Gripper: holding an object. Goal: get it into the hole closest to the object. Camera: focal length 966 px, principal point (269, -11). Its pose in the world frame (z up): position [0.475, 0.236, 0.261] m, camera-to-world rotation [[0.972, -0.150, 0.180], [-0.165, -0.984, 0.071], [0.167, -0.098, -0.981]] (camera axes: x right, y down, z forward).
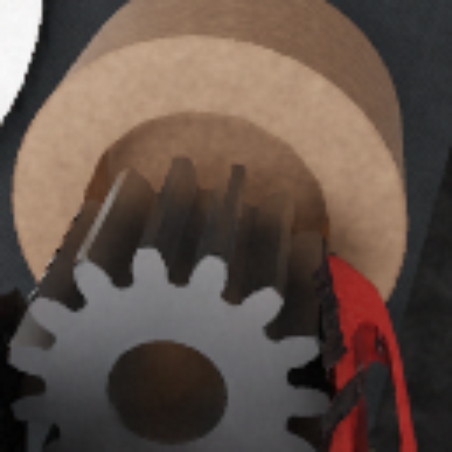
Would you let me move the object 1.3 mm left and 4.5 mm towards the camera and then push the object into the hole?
No. That move goes the wrong way. Swing the object's tail end 3.4° away from the camera, pivoting on its leading end. Move the object 1.3 mm left and 4.5 mm away from the camera. Then slide it straight in.
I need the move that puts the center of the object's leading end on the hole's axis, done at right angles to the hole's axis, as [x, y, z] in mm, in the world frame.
[-2.7, -3.2, -2.3]
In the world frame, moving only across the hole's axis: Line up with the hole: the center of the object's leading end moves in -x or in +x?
-x
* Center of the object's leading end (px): (196, 281)
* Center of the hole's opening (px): (205, 223)
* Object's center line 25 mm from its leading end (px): (167, 390)
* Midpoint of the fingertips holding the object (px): (180, 309)
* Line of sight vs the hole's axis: 33.6°
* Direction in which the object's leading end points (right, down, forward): [0.08, -0.27, 0.96]
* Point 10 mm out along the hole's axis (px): (195, 256)
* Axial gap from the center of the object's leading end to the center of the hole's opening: 22.4 mm
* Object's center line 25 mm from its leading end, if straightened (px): (163, 398)
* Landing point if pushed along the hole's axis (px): (218, 204)
